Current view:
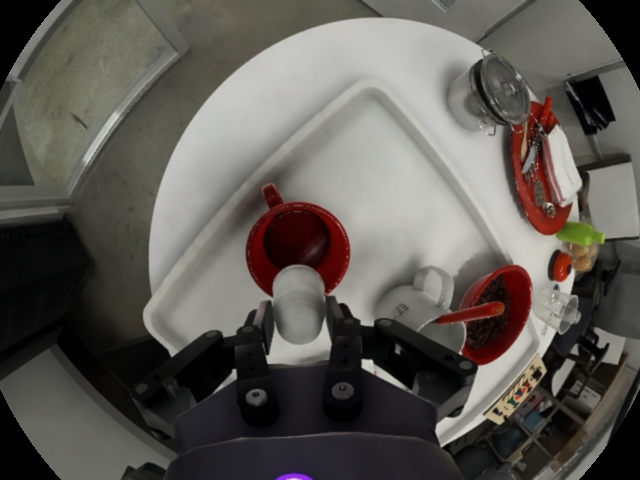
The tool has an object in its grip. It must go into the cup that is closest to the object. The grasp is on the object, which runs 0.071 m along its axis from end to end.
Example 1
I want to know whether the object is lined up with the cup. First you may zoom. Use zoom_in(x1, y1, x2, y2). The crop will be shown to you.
zoom_in(190, 190, 440, 440)
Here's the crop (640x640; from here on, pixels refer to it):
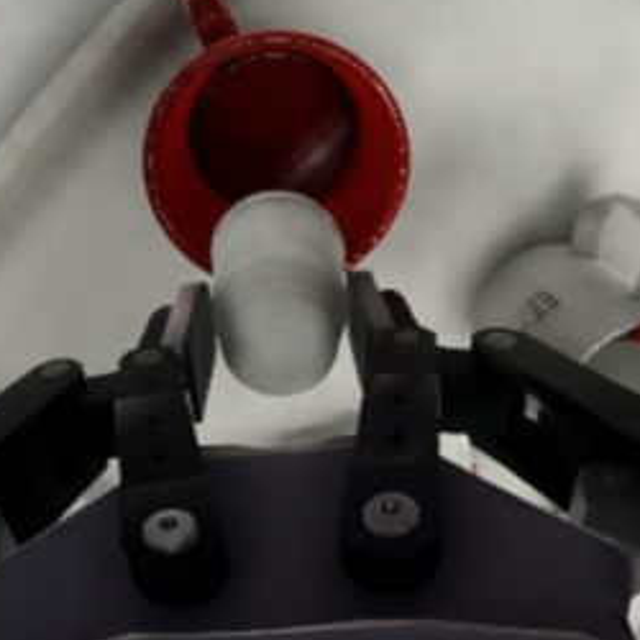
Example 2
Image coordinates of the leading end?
(277, 253)
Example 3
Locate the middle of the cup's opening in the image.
(277, 168)
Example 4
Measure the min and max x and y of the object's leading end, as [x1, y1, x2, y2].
[211, 189, 343, 313]
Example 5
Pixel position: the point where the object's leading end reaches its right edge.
(343, 250)
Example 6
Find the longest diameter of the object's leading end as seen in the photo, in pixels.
132
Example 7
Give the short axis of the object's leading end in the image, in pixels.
122
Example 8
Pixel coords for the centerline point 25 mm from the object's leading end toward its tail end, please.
(278, 281)
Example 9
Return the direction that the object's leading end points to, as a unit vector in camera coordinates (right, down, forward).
[-0.09, -0.15, 0.98]
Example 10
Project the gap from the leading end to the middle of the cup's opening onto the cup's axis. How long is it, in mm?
Can't tell exactly when looking along the axis: roughly 0 to 16 mm. A look from the side would settle it.
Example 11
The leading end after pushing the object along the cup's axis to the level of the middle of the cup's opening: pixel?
(277, 252)
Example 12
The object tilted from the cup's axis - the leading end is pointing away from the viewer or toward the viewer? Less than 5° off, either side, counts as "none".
none
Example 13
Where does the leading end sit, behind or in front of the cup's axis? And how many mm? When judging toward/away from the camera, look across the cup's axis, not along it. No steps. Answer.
29.5 mm behind
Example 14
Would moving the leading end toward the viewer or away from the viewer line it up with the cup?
Toward
